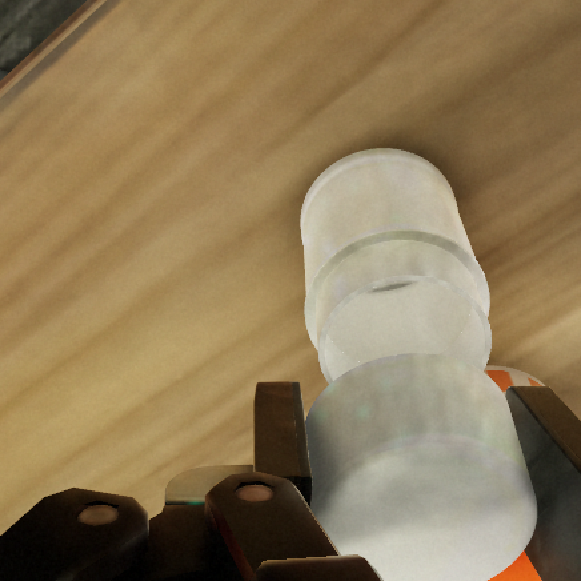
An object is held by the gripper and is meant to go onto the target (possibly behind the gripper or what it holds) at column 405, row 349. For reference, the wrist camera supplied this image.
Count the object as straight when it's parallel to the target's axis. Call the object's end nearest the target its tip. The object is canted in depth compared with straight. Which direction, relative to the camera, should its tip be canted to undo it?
Away from the camera

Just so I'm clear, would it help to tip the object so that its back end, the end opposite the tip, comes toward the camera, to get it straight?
Yes

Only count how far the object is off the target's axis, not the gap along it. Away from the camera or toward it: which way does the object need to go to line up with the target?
toward

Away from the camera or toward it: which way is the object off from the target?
away

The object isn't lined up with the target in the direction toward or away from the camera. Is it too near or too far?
Too far

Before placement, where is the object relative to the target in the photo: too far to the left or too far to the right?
It's too far to the left.
